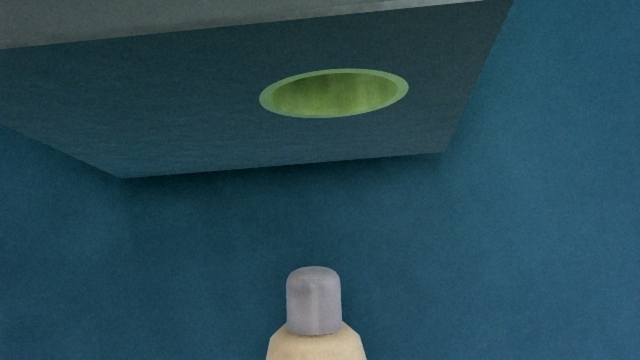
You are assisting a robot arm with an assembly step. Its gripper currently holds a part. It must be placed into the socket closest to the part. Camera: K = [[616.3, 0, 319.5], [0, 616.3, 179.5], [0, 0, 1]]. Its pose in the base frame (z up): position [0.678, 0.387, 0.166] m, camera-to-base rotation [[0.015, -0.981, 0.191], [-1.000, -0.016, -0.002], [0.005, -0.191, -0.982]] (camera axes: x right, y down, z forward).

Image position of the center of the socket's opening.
[333, 96]
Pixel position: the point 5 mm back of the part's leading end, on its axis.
[314, 312]
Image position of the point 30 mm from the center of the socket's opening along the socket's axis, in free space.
[351, 352]
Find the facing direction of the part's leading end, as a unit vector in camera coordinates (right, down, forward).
[-0.03, -1.00, -0.06]
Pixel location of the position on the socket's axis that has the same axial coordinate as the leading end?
[345, 267]
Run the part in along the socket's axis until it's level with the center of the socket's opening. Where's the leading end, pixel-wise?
[302, 97]
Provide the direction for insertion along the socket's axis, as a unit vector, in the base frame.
[1.00, 0.08, 0.00]
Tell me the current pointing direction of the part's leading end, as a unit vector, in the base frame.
[0.97, 0.05, 0.25]
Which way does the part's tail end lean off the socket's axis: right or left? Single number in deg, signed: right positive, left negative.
-2
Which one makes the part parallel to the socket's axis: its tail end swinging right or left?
right
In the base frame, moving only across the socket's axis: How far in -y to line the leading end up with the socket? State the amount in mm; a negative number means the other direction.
4
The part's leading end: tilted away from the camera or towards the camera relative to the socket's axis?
towards
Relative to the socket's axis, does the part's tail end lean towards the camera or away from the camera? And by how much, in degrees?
away, 14 deg
